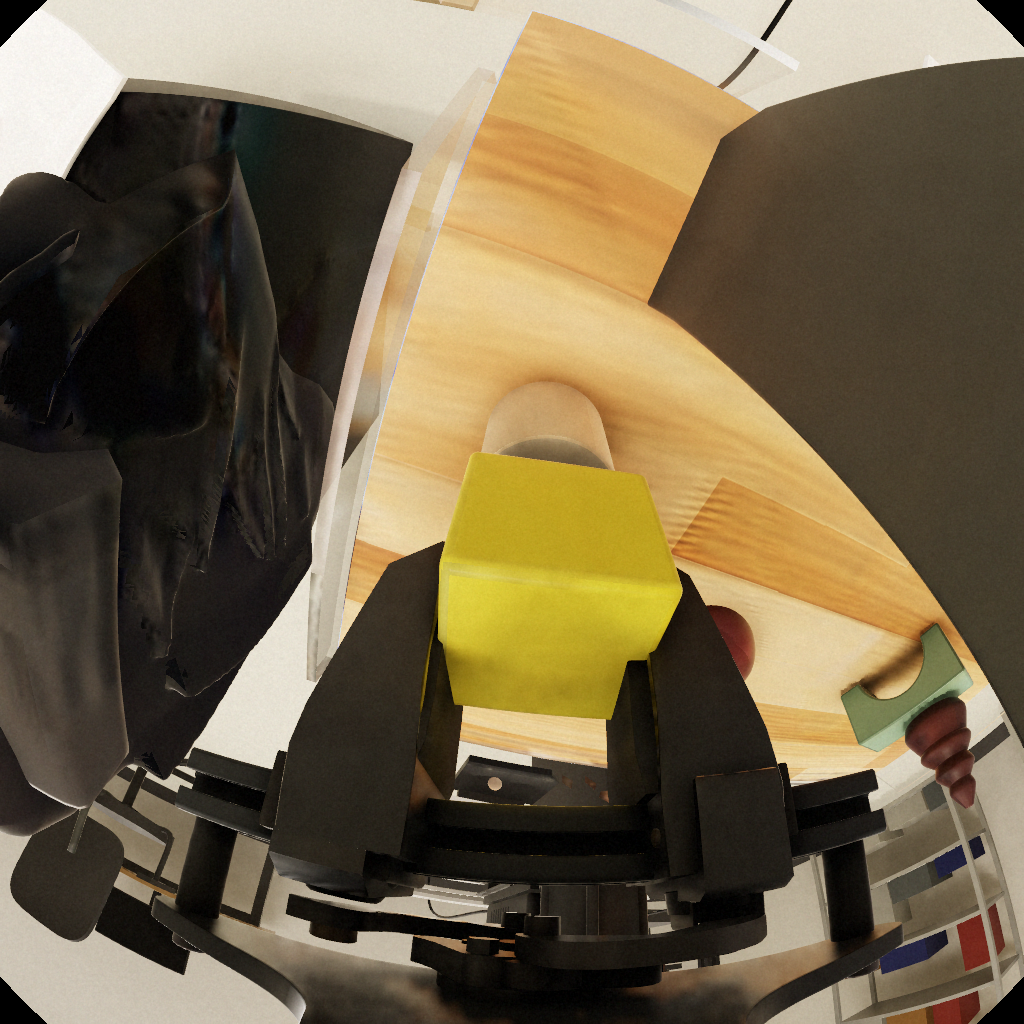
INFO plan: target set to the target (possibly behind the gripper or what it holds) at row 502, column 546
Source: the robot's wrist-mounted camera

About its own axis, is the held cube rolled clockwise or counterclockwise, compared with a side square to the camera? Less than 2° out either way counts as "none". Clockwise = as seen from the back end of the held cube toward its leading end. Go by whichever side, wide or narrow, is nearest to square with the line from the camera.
clockwise

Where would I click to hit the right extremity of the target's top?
(620, 501)

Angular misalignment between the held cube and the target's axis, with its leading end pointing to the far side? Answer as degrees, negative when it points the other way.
1

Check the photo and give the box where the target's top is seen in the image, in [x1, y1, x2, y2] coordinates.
[472, 436, 619, 558]

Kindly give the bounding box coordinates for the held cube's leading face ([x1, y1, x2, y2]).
[460, 447, 646, 600]

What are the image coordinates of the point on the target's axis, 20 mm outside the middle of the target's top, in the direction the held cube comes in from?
(546, 572)

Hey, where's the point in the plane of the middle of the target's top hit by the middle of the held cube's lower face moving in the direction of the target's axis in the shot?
(546, 502)

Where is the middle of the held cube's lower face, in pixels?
(546, 532)

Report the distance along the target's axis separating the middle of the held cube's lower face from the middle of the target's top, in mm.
9.6

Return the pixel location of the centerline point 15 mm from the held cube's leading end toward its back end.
(546, 590)

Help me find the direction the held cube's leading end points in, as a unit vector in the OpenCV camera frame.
[0.06, -0.56, 0.83]

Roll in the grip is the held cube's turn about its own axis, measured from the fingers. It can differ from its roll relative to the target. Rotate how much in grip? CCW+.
+8°

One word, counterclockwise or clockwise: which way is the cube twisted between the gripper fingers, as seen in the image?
clockwise

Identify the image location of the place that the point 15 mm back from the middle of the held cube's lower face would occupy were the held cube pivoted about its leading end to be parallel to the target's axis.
(546, 592)

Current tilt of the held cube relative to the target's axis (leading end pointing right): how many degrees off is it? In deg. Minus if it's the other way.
0

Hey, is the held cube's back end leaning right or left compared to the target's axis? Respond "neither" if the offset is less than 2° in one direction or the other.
neither
